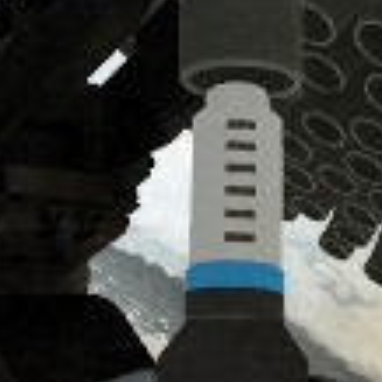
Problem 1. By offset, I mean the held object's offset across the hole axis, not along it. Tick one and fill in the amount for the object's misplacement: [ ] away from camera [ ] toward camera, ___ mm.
Toward camera, 3.5 mm
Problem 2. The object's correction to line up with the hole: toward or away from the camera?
Away
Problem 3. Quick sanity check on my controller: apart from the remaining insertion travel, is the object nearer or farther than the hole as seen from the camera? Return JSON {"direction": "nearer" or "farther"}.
{"direction": "nearer"}
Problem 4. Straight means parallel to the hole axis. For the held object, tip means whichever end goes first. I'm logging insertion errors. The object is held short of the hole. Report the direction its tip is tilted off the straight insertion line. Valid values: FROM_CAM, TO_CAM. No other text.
FROM_CAM
